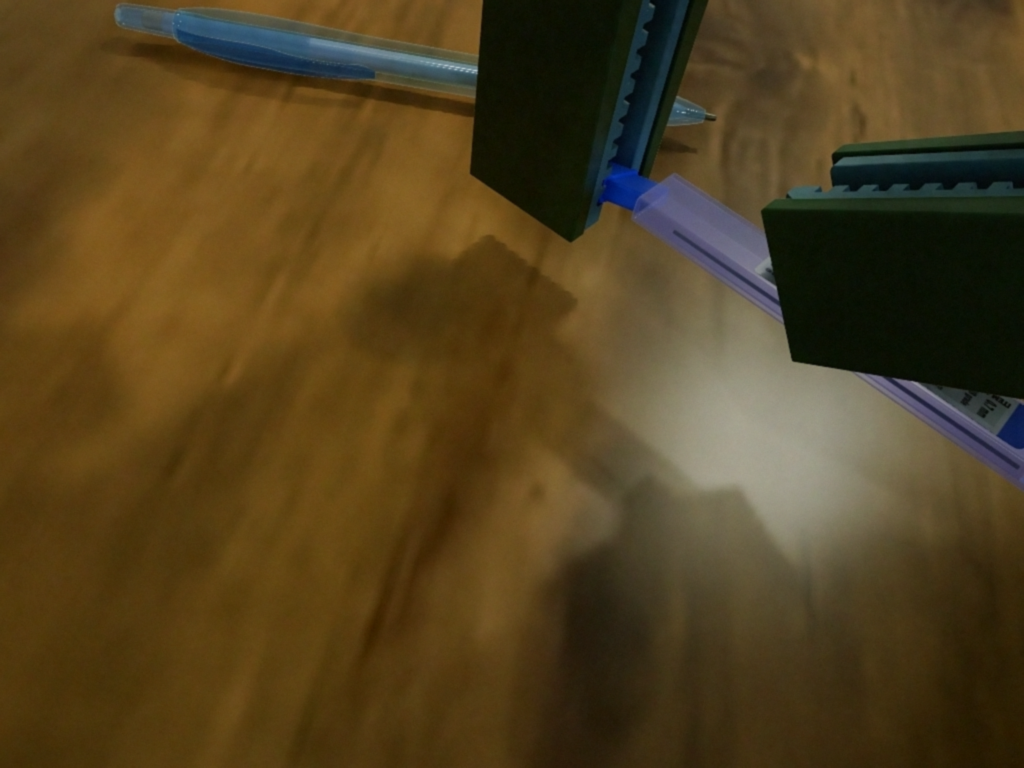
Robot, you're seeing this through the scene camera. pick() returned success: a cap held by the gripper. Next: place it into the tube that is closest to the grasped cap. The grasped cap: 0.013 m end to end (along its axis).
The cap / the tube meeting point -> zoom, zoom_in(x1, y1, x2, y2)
zoom_in(600, 140, 720, 260)
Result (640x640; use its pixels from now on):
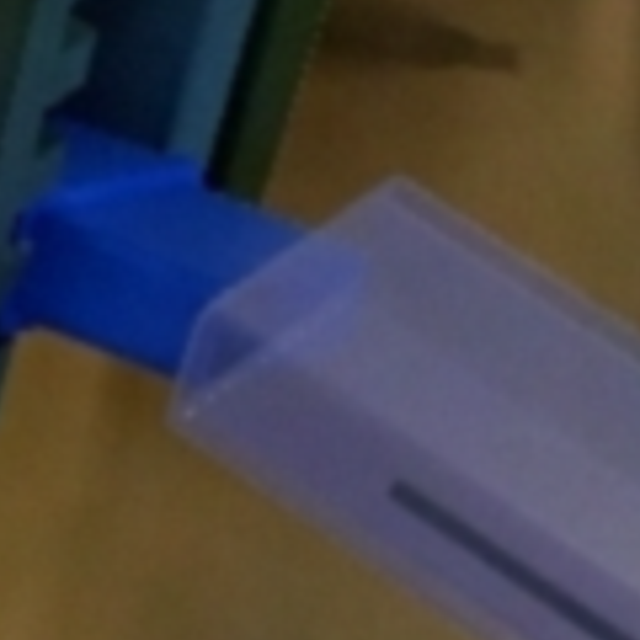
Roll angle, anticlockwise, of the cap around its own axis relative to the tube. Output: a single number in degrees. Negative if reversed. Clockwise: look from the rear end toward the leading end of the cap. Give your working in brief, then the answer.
Across its leading end, its midline runs from (276, 374) to (303, 268)
Matched to the tube, that would run from (286, 369) to (293, 273)
So it's rolled about 19° anticlockwise
Final answer: 19
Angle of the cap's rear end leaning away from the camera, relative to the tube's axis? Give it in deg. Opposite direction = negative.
8
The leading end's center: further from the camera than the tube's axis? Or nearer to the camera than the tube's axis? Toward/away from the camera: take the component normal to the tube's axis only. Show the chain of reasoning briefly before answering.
Leading end at (289, 321), tube at (282, 297)
Gap along the axis ≈ 0.9 mm
Pushed straight in, it lands at (311, 336)
Its miss has a component of 45.6 px further from the camera
Scale that way ≈ 10.75 px/mm
Offset = 45.6 / 10.75 = 4.2 mm
Final answer: Further
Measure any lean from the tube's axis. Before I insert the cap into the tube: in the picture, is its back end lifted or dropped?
Dropped
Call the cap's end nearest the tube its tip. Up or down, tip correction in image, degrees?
Down 11°
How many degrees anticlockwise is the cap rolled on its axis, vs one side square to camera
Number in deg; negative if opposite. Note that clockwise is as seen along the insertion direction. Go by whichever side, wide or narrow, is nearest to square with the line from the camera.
-18
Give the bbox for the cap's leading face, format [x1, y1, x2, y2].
[196, 250, 380, 396]
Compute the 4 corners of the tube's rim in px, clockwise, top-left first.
(203, 316), (389, 186), (357, 279), (174, 410)
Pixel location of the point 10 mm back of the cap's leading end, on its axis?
(35, 221)
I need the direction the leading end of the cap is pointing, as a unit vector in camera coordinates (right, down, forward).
[0.75, 0.43, -0.51]
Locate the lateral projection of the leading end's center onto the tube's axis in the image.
(260, 282)
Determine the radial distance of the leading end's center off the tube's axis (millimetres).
4.3
